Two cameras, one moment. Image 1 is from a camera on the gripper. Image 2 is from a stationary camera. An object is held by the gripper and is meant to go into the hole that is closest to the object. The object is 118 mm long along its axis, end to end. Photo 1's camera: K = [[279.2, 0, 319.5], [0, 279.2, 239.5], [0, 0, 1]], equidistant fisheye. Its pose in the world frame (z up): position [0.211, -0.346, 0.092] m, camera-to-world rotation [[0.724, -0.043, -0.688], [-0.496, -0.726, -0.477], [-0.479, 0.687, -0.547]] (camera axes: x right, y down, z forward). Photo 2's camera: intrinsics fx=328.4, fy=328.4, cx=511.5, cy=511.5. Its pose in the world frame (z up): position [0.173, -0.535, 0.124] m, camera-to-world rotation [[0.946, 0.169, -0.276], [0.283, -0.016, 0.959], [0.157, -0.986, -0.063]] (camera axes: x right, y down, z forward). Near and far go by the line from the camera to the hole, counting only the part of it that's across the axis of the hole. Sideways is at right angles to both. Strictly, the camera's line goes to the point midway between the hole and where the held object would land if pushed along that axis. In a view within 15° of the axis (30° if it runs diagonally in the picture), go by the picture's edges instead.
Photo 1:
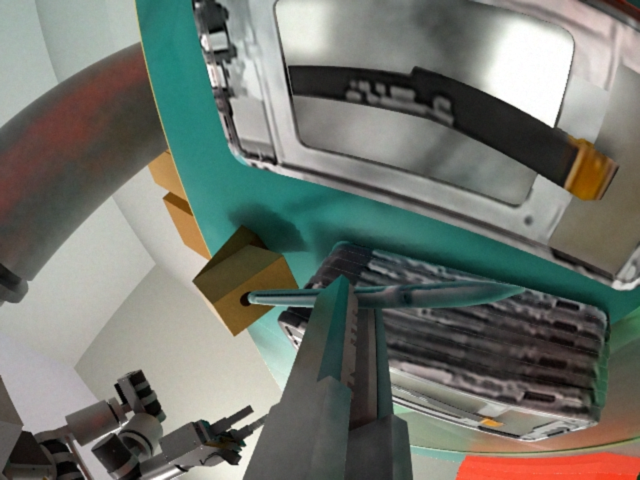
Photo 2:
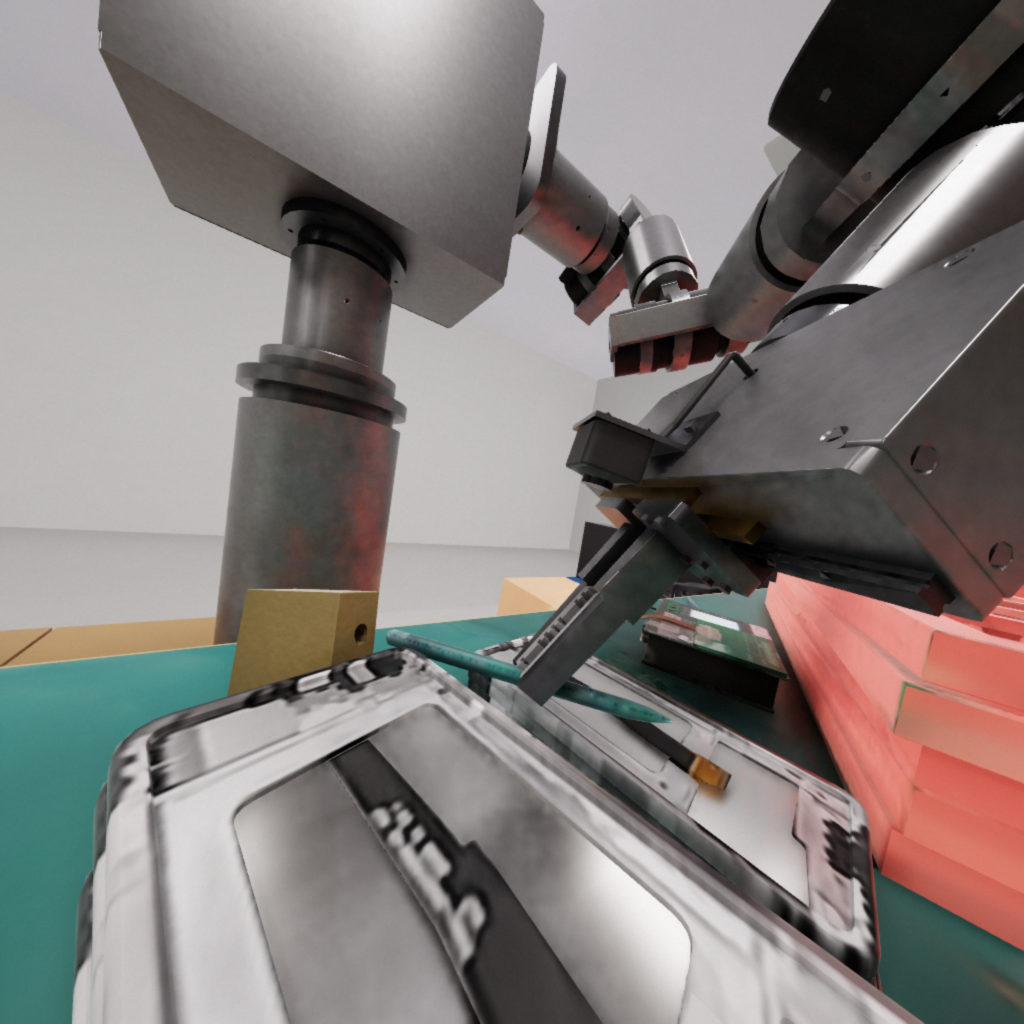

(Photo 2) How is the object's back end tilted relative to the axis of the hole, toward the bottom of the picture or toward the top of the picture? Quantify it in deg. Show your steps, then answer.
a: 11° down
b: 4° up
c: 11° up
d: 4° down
Leading end at (388, 636)
50 mm back along its center line: (498, 669)
If it were straight, that would be at (496, 644)
The difference has a component of 26.0 px toward the bottom of the picture
At about 2.73 px/mm, that's 26.0 / 2.73 = 9.5 mm
Its back end leans asin(9.5 / 50) = 11° that way, so its leading end points toward the top of the picture
Answer: a

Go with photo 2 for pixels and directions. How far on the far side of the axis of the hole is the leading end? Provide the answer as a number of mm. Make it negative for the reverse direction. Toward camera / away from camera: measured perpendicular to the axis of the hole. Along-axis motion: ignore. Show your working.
Photo 2: leading end at (388, 636), hole at (361, 634)
Photo 1: leading end at (251, 296), hole at (247, 298)
Let g be the gap along the axis, d the offset away from photo 2's camera, and s the offset downward in photo 2
s ≈ -0.1 mm
In photo 2 it looks 10.9 mm out along the axis: 0.77 g + 0.64 d = 10.9
In photo 1 it looks 1.3 mm out along the axis: 0.48 g - 0.75 d + 0.46 s = 1.3
Solving: g = 10.2 mm, d = 4.7 mm
Answer: +4.7

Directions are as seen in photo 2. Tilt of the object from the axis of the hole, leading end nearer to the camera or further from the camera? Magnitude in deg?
12° nearer

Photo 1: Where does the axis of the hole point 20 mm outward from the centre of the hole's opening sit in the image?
(263, 310)

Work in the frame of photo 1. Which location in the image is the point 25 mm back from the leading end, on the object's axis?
(280, 297)

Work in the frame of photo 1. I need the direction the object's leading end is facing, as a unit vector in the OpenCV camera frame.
[-0.69, 0.15, 0.71]

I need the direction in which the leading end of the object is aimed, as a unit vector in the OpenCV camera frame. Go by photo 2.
[-0.96, -0.21, 0.17]

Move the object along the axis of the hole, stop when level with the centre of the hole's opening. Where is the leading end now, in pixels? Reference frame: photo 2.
(368, 634)

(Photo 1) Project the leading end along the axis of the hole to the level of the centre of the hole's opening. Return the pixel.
(244, 291)

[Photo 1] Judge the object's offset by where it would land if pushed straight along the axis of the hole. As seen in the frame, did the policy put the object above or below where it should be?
Above

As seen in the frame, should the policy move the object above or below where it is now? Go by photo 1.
Below

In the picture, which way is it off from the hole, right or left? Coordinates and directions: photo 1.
left

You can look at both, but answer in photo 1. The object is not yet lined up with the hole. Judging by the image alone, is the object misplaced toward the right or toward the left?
Toward the left

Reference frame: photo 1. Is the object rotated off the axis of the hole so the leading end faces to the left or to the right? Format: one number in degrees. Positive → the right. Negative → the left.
-8

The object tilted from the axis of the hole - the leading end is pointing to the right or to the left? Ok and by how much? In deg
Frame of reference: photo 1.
8° left
